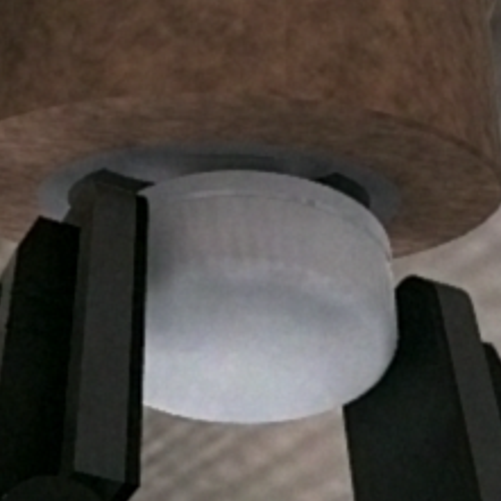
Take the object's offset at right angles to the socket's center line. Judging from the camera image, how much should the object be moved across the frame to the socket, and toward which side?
3 mm toward the left
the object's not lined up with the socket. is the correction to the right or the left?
to the left
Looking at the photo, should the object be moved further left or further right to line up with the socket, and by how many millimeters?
Further left, 3 mm
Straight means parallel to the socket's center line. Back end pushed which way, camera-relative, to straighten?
Away from the camera.
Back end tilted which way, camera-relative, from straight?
Toward the camera.
